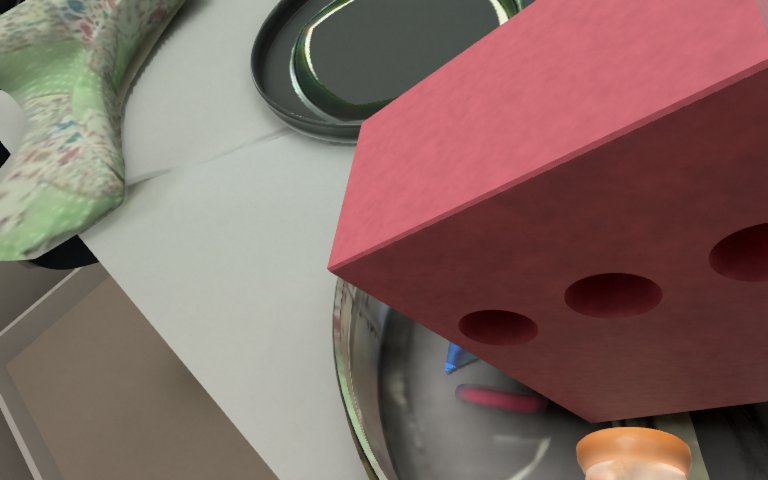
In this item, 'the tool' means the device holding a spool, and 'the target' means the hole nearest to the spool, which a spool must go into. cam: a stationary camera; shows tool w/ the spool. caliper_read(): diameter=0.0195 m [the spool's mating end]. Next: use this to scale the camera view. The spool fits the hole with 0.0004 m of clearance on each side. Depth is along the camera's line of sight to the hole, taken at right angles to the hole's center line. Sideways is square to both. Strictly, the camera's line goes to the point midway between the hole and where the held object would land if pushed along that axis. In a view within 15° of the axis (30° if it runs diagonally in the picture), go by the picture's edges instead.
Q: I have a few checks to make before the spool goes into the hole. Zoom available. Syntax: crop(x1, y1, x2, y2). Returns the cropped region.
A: crop(408, 120, 768, 480)
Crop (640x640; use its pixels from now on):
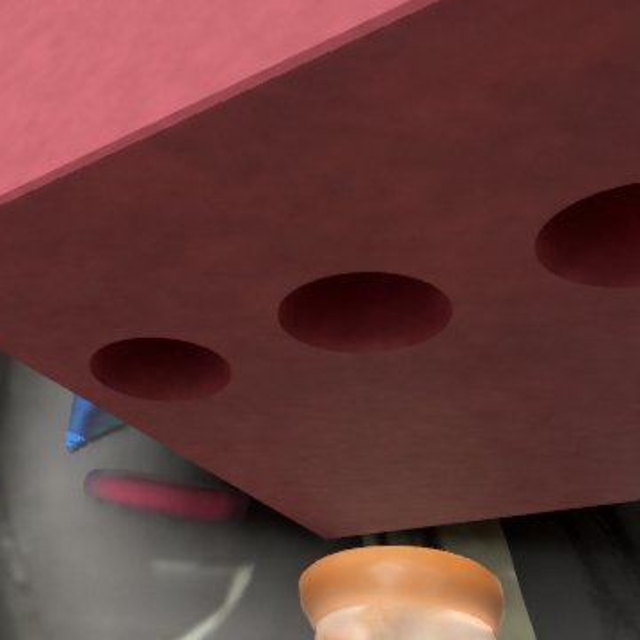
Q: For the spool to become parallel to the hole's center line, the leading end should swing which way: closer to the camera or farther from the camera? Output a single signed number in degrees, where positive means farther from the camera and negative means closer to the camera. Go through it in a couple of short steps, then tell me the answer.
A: If it were straight, the spool would be seen about 74° from end-on
It's seen about 68° from end-on
Its rear end leans 74 - 68 = 6° closer to the camera, so its leading end points farther from the camera
So: -6
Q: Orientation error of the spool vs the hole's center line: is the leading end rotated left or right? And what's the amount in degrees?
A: left, 2°
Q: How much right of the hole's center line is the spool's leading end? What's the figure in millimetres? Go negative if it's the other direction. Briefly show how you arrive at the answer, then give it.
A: Leading end at [396, 582], hole at [362, 315]
Gap along the axis ≈ 32.9 mm
Pushed straight in, it lands at [372, 308]
Its miss has a component of 10.3 px right
Scale that way ≈ 8.71 px/mm
Offset = 10.3 / 8.71 = 1.2 mm
So: 1.2
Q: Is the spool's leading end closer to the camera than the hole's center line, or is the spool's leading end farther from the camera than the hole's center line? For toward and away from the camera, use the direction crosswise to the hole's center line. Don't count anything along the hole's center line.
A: closer
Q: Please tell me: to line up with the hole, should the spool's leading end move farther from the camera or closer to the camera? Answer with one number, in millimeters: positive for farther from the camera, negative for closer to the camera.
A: 1.5
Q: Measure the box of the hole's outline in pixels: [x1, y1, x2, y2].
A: [278, 272, 452, 352]
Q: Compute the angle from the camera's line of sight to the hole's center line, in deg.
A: 61°
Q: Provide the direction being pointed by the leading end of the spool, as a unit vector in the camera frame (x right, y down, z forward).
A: [0.15, -0.76, 0.64]
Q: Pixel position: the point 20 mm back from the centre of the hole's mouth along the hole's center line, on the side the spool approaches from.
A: [375, 469]
